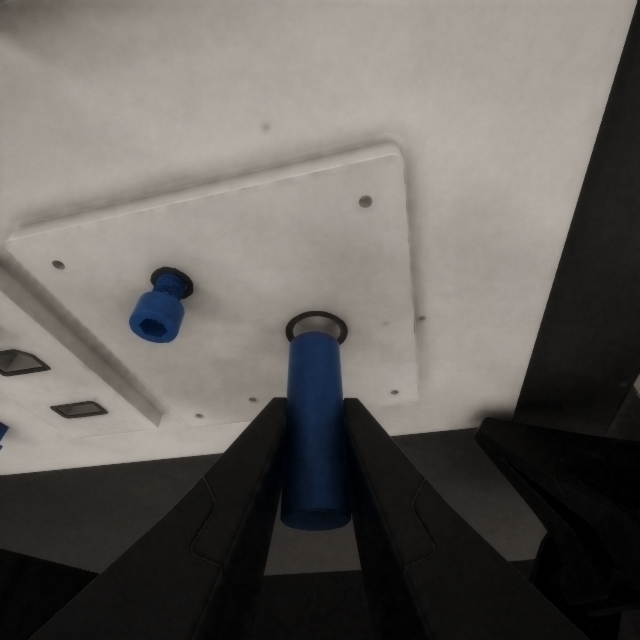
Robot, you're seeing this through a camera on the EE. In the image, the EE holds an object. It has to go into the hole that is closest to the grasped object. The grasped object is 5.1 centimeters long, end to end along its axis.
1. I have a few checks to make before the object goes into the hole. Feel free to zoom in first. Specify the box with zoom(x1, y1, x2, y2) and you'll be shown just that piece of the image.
zoom(190, 230, 570, 610)
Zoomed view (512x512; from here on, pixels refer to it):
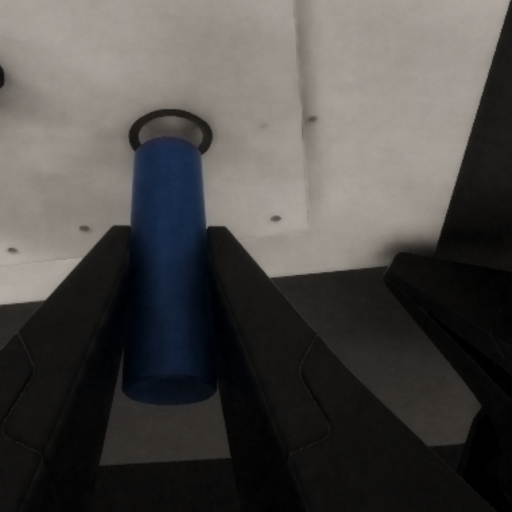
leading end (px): (167, 157)
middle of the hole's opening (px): (170, 138)
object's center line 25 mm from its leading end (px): (167, 253)
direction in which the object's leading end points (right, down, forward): [-0.01, -0.72, 0.69]
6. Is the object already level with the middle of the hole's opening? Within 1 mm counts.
no
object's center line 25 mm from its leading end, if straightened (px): (166, 253)
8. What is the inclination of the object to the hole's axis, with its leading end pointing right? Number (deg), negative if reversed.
-1
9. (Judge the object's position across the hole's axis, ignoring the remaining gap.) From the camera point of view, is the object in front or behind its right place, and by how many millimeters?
In front, 5.4 mm
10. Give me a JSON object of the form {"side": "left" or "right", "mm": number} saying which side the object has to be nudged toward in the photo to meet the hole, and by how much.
{"side": "right", "mm": 0.6}
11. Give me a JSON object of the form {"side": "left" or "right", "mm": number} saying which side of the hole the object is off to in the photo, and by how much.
{"side": "left", "mm": 0.6}
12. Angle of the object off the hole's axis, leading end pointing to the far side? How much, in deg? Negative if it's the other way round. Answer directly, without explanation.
0
